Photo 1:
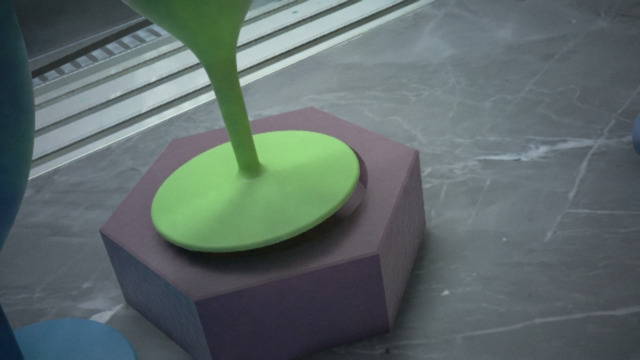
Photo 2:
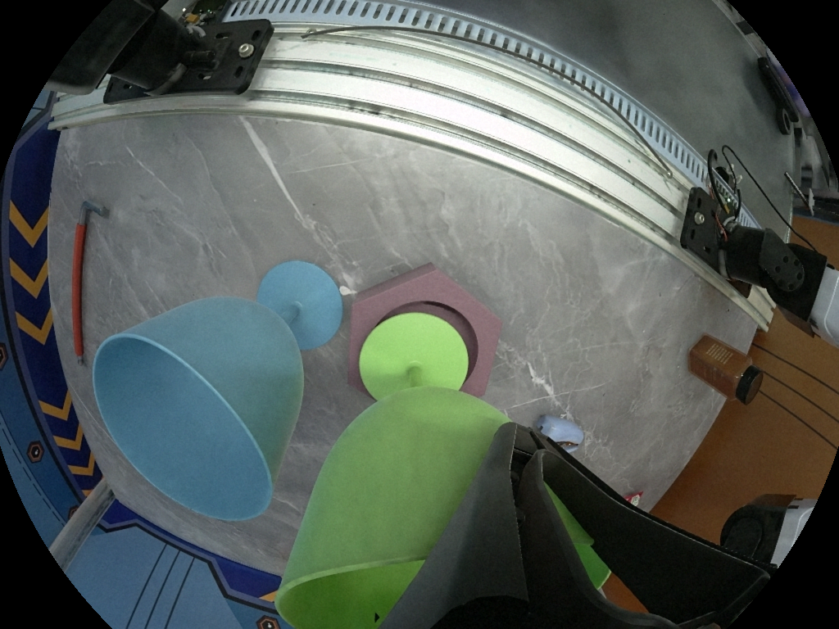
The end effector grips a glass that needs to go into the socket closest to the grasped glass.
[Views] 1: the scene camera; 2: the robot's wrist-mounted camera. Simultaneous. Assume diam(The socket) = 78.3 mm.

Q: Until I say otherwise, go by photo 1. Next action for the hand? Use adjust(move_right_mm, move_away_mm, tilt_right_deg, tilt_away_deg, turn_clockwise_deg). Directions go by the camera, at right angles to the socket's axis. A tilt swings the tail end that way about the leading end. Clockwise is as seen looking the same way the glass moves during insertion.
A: adjust(2.1, 8.2, 3, -4, 0)
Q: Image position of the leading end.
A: [255, 188]
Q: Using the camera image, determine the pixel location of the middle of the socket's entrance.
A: [261, 188]
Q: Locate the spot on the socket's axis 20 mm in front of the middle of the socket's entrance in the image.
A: [250, 141]
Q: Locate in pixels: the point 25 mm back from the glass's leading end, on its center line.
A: [237, 126]
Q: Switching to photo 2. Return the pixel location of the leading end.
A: [414, 365]
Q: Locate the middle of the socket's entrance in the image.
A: [423, 355]
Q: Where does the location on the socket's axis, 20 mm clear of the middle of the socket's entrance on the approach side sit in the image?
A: [425, 368]
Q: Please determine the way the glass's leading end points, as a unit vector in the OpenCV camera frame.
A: [-0.07, -0.24, 0.97]
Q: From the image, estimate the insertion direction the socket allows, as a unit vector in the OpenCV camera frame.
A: [-0.06, -0.31, 0.95]
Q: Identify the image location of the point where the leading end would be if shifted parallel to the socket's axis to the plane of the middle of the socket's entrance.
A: [413, 361]
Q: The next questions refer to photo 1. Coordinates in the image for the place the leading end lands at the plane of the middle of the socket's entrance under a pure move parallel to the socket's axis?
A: [258, 201]
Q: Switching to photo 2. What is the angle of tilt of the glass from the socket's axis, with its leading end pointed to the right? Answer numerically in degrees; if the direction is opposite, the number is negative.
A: -1
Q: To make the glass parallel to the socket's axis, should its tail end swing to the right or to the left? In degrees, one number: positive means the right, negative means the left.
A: -1
